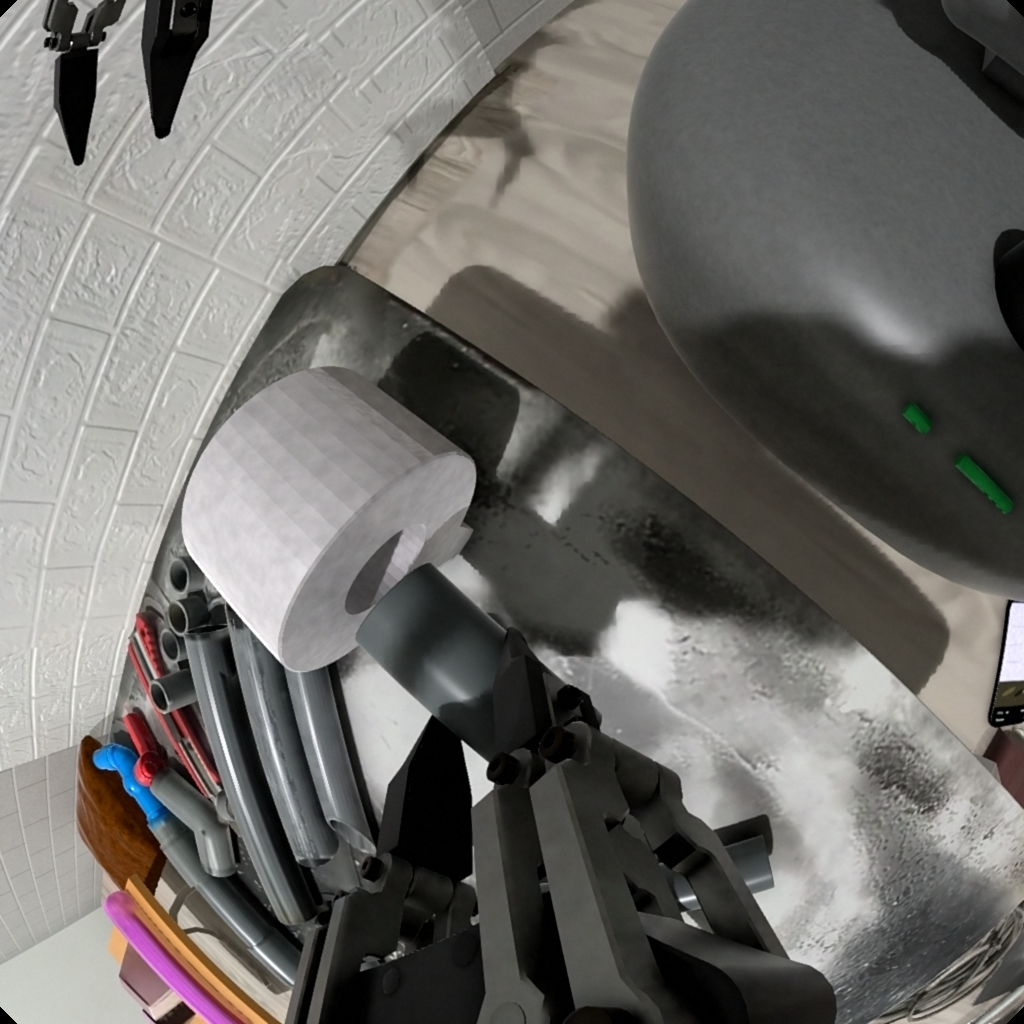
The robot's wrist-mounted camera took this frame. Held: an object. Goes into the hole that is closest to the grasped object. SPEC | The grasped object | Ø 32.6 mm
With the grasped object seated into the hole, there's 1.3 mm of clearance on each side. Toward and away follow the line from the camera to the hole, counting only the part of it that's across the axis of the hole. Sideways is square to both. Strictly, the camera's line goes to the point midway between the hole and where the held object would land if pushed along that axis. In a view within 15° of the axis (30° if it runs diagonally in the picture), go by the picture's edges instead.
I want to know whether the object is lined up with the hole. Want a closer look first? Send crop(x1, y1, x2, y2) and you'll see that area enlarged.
crop(320, 470, 610, 760)
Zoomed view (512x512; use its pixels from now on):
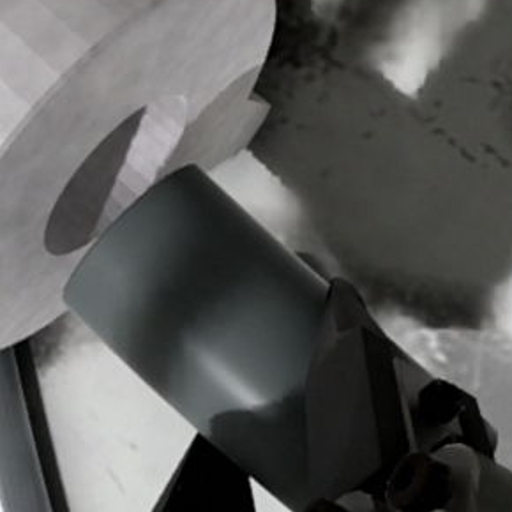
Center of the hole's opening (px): (118, 177)
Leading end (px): (129, 233)
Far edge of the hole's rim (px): (139, 198)
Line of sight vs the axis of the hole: 71.5°
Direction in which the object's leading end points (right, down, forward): [-0.75, -0.65, 0.13]
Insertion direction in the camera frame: [-0.78, -0.60, 0.20]
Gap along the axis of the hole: 8 mm
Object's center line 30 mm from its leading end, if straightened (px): (265, 350)
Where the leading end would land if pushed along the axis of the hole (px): (96, 203)

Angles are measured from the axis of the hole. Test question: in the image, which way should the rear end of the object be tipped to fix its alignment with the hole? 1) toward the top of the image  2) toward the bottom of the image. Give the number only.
1

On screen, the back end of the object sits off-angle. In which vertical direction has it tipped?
Down

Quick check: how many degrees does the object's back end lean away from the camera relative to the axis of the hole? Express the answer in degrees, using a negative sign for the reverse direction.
5.0

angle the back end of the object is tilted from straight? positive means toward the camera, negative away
-5.0°

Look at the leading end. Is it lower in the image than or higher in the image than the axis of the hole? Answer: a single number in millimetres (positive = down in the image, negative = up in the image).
6
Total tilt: 5.5°
